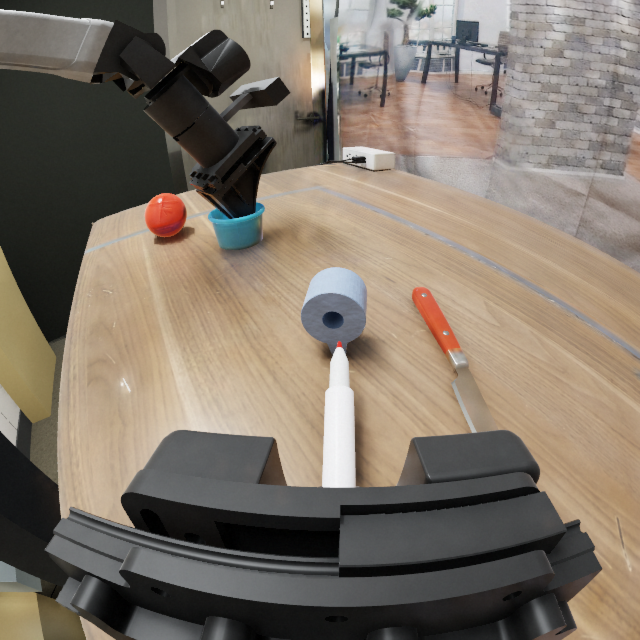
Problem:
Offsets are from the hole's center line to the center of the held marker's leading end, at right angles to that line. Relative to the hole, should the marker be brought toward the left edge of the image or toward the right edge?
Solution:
It should be brought toward the left edge.
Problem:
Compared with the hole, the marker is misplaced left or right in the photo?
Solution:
Right
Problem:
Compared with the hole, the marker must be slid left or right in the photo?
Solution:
Left
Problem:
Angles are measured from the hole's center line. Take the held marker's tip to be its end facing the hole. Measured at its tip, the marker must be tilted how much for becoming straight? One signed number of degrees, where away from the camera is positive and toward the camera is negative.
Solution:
+6.8°
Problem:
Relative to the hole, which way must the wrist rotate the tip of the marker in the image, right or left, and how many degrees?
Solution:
Right, 6.5 degrees
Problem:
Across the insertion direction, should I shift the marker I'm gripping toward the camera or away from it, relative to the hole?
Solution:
I should shift it toward the camera.
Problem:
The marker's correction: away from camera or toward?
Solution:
Toward the camera.
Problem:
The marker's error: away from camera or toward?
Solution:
Away from the camera.
